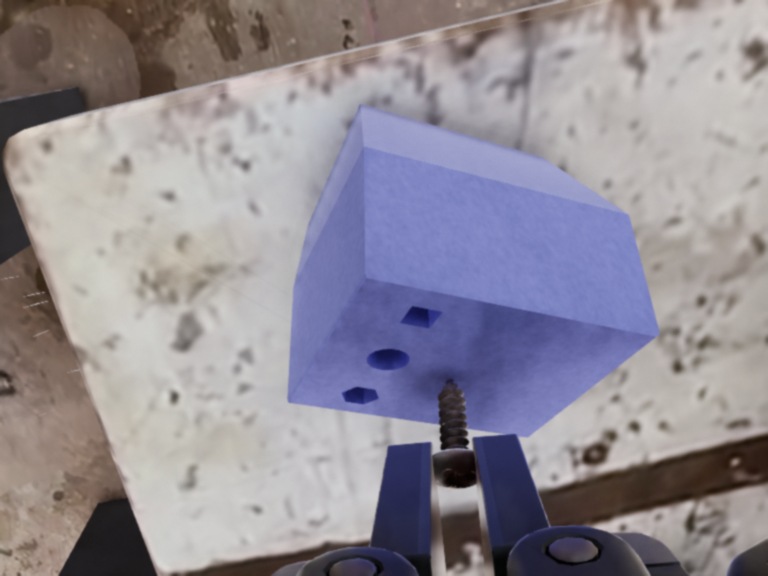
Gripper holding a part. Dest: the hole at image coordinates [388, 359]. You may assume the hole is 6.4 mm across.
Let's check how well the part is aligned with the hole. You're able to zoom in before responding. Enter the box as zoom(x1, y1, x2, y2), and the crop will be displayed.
zoom(280, 270, 560, 550)
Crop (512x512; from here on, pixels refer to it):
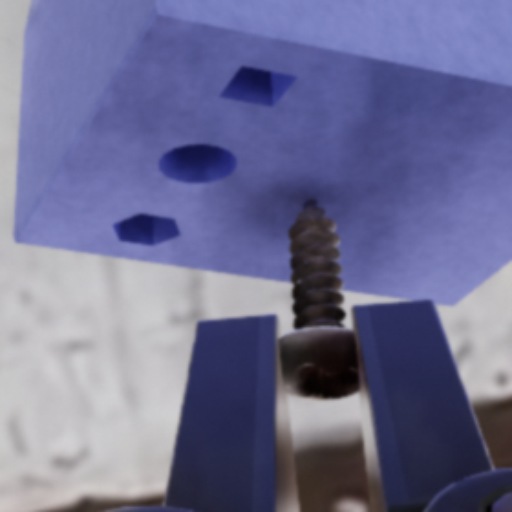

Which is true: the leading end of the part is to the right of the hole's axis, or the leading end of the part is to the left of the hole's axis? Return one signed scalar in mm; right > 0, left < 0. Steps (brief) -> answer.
Leading end at (310, 202), hole at (197, 164)
Gap along the axis ≈ 0.2 mm
Pushed straight in, it lands at (310, 200)
Its miss has a component of 110.4 px right
Scale that way ≈ 11.91 px/mm
Offset = 110.4 / 11.91 = 9.3 mm
Final answer: 9.3

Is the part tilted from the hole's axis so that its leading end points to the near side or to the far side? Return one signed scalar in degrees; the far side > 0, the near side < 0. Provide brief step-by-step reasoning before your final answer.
If it were straight, the part would be seen about 62° from end-on
It's seen about 58° from end-on
Its tail end leans 62 - 58 = 4° to the near side, so its leading end points to the far side
Final answer: 4

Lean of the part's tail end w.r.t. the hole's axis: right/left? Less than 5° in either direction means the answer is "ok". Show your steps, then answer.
Leading end at (310, 202)
10 mm back along its center line: (317, 307)
If it were straight, that would be at (319, 311)
The difference has a component of 2.1 px left
At about 12.26 px/mm, that's 2.1 / 12.26 = 0.2 mm
Its tail end leans asin(0.2 / 10) = 1° that way, so its leading end points right
Final answer: ok

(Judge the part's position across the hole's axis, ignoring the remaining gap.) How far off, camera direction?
7.3 mm too far from the camera.

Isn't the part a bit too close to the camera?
No

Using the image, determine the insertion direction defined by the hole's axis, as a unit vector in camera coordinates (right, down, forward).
[-0.02, -0.82, 0.57]

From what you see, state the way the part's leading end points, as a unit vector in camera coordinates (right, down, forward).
[0.00, -0.77, 0.63]

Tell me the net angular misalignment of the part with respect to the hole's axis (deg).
5°
